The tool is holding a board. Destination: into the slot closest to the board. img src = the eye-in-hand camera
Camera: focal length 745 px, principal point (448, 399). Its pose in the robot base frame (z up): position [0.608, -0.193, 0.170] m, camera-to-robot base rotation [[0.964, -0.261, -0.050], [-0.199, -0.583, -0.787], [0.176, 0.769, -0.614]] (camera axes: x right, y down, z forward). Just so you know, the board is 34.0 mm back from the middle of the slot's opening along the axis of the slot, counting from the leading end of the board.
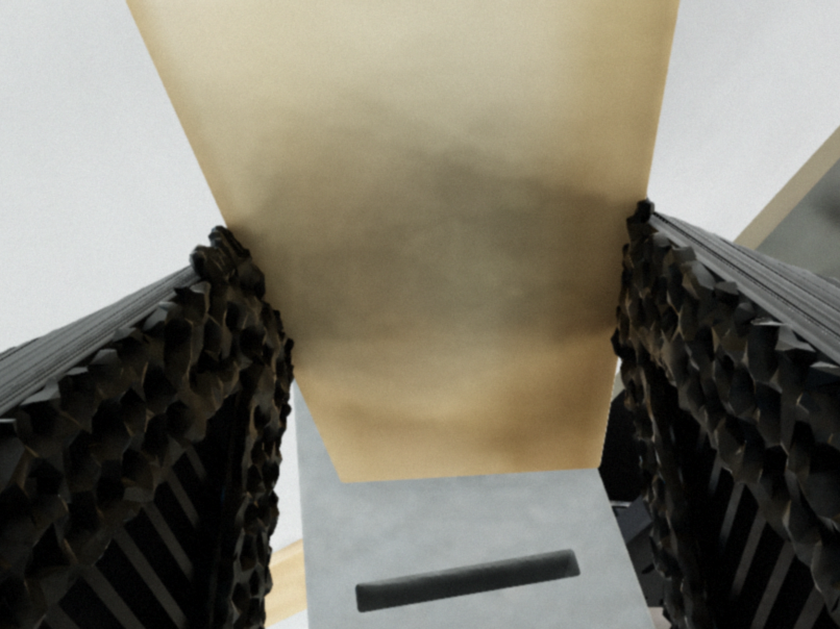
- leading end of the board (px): (468, 463)
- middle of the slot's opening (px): (468, 579)
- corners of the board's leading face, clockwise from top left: (342, 457), (596, 442), (600, 469), (340, 484)
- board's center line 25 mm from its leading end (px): (458, 386)
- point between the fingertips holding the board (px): (443, 267)
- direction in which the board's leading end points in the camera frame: [0.09, 0.55, 0.83]
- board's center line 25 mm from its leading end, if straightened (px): (472, 374)
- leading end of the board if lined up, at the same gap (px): (472, 496)
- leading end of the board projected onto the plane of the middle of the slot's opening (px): (465, 550)
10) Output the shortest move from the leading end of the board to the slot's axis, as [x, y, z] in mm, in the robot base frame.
[-0.6, 0.1, 7.0]
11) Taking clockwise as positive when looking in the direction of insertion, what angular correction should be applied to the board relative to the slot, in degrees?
-9°
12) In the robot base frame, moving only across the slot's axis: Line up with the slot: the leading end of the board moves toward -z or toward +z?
+z
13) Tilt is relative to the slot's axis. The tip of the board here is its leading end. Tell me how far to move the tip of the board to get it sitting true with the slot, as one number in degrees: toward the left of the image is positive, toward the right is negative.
5°
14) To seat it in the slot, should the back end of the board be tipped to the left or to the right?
right
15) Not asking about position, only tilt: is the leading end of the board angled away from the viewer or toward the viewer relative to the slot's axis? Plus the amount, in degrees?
away, 5 degrees
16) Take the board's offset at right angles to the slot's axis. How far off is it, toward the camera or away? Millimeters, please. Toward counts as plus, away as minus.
-7 mm
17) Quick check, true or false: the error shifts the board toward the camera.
False
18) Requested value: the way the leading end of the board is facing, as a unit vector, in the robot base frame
[-0.10, -0.99, -0.07]
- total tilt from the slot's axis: 7 degrees
